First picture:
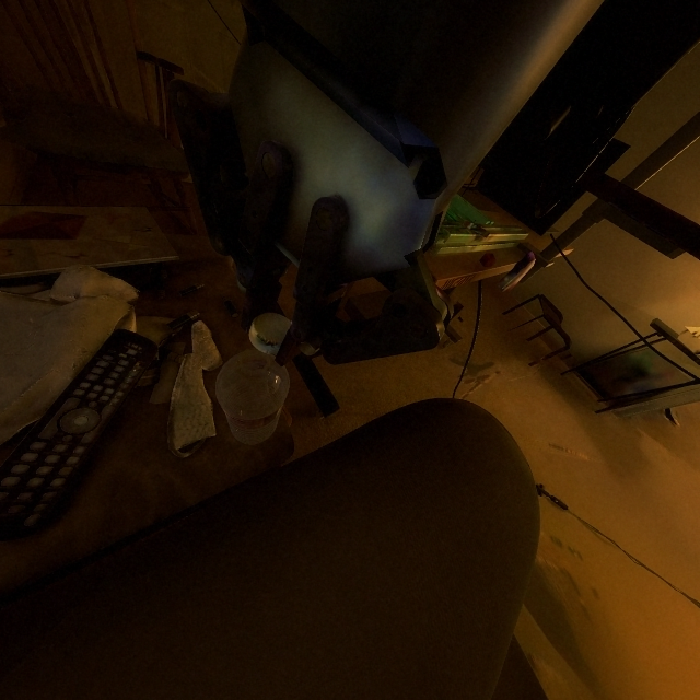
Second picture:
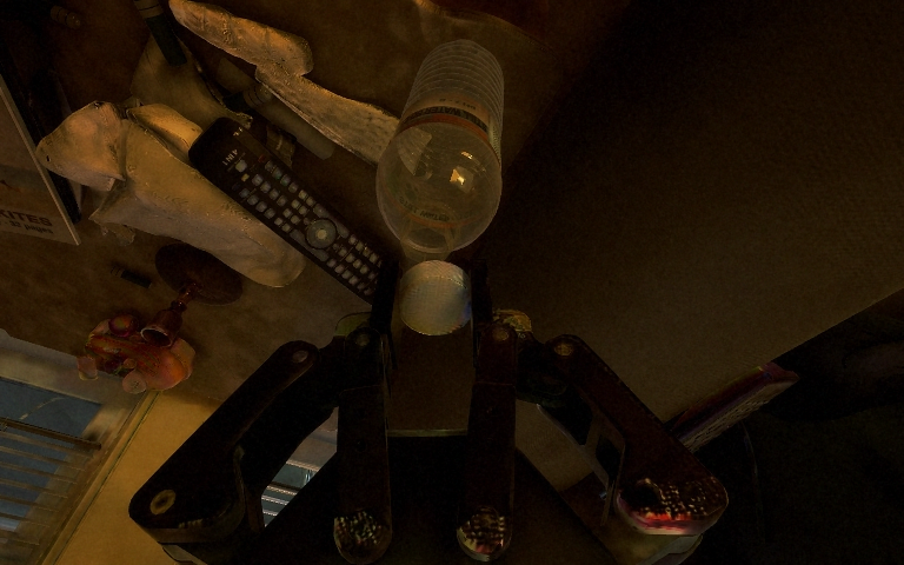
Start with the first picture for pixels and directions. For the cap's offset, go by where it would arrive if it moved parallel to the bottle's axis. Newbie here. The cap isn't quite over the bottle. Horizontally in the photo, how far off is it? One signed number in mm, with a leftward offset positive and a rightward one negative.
-10.9 mm
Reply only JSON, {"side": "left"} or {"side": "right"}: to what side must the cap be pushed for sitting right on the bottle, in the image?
{"side": "left"}
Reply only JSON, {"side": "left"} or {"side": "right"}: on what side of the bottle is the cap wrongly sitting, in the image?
{"side": "right"}
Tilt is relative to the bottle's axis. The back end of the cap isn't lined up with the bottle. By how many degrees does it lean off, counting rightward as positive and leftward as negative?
+10.5°
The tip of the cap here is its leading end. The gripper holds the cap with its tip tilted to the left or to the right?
The tip is tilted to the left.
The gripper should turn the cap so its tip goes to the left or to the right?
So the tip goes to the right.
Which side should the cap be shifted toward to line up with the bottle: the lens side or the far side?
the far side
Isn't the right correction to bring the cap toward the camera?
No
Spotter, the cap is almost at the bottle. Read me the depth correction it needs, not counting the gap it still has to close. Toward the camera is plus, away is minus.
-2.3 mm
